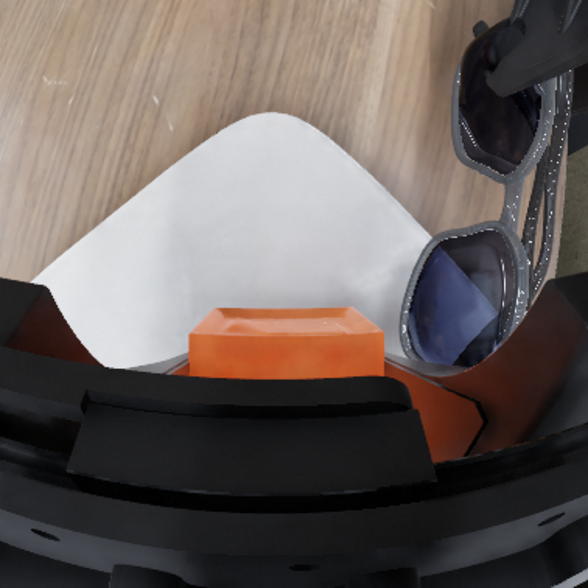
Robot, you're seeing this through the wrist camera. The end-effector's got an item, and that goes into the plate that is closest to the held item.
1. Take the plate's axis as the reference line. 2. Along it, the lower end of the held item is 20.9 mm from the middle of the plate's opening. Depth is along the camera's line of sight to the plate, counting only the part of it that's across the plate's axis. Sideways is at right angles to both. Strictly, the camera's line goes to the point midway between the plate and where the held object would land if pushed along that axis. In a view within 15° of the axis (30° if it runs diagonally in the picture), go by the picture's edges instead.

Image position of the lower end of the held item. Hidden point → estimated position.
[283, 373]
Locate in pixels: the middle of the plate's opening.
[251, 395]
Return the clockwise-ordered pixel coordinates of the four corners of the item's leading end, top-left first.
[213, 306], [353, 306], [351, 430], [214, 431]
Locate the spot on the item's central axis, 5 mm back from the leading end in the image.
[283, 376]
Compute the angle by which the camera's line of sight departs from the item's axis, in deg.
17
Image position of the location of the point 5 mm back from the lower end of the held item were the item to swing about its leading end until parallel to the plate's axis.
[282, 376]
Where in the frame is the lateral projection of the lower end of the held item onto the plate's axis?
[243, 409]
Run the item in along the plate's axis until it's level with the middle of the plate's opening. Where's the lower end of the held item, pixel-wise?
[286, 362]
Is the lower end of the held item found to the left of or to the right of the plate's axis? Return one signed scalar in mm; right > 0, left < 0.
8.5
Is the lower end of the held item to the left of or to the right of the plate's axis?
right
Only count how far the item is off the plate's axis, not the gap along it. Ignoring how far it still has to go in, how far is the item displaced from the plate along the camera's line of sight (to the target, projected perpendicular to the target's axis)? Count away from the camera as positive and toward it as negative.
-20.5 mm
